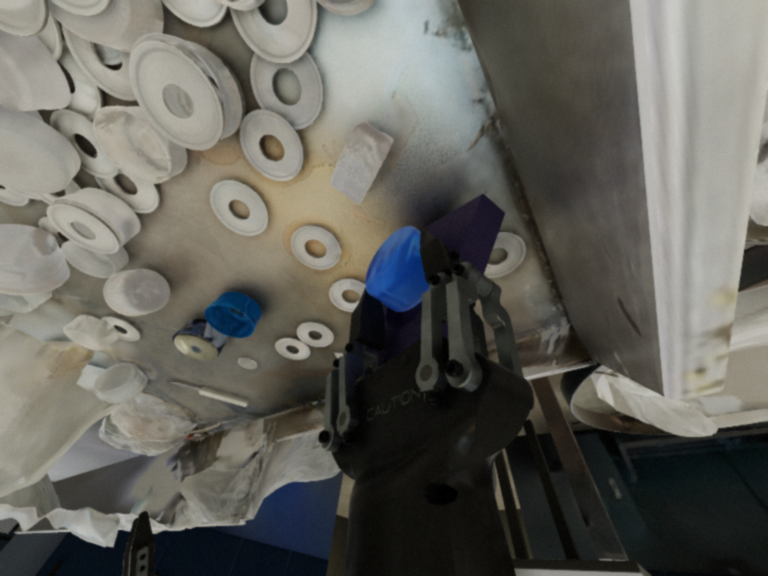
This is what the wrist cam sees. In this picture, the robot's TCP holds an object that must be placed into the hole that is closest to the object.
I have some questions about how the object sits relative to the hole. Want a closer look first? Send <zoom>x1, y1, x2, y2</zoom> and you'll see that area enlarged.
<zoom>330, 200, 480, 350</zoom>
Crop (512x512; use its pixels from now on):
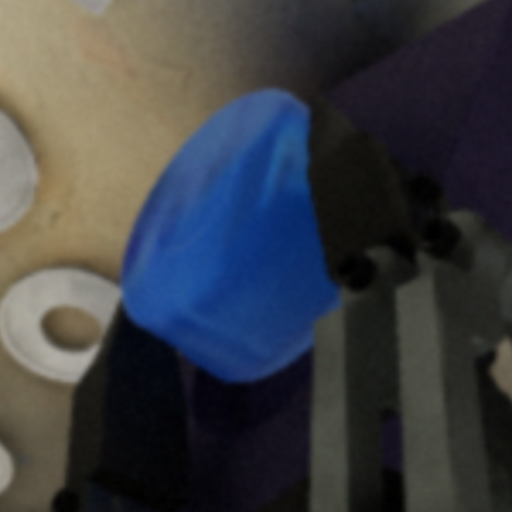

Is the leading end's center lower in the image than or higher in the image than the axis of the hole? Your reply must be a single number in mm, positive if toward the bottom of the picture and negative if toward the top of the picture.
-12

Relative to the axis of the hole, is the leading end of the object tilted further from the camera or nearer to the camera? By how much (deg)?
7.6° further

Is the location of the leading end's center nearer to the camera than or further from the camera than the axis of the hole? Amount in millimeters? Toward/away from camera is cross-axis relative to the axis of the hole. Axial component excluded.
1 mm nearer
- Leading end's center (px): x=285, y=260
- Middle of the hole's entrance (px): x=272, y=317
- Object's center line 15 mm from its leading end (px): x=233, y=224
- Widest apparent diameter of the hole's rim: 277 px
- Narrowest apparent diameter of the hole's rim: 113 px
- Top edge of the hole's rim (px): x=348, y=201
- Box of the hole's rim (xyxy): [191, 200, 368, 442]
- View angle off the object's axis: 60.0°
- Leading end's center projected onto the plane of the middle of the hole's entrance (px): x=304, y=272
